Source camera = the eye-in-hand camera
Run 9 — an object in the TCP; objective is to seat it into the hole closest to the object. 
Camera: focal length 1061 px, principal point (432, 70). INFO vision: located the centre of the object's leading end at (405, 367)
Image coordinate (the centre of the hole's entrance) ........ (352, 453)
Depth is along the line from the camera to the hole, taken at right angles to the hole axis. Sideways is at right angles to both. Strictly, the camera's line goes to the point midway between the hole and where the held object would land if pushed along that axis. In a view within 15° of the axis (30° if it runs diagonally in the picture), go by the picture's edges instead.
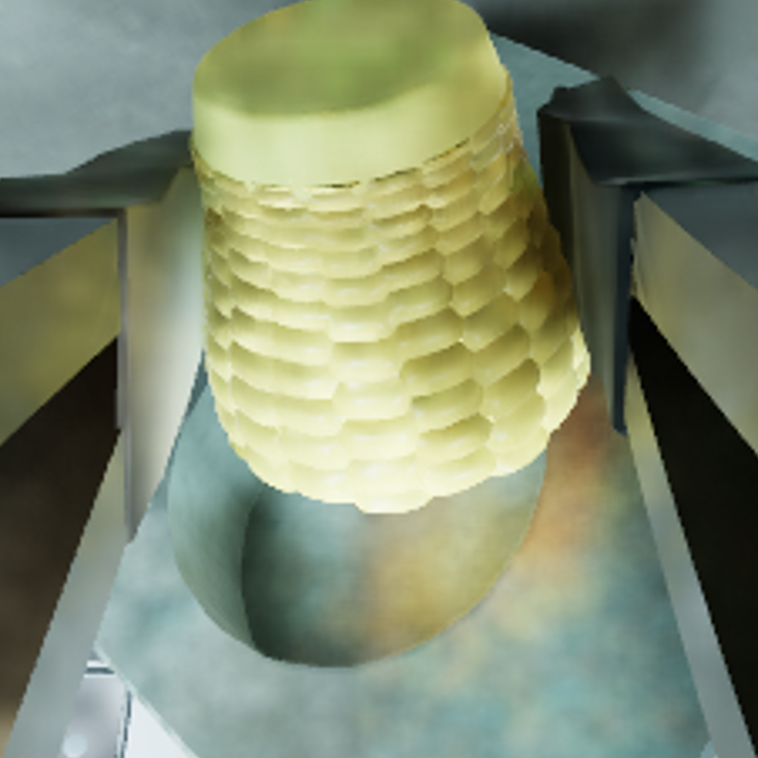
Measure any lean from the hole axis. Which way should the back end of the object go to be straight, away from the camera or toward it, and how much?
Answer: Toward the camera, 15 degrees.
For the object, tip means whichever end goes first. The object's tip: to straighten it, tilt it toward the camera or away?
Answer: Away, by 15°.
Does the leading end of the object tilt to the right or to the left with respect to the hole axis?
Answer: left
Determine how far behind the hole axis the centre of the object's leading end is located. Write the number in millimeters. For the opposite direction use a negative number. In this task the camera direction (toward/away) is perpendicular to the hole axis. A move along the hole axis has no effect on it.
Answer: 2
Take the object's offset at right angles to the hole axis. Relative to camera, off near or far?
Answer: Far
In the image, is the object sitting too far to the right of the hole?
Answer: Yes
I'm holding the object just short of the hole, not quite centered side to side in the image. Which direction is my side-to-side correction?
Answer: Leftward.
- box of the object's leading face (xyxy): [223, 256, 588, 519]
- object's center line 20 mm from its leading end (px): (372, 208)
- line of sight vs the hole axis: 30 degrees
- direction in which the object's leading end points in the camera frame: [0.15, 0.89, 0.44]
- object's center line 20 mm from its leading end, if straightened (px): (353, 258)
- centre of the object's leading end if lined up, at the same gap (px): (336, 426)
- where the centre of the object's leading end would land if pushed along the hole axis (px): (418, 396)
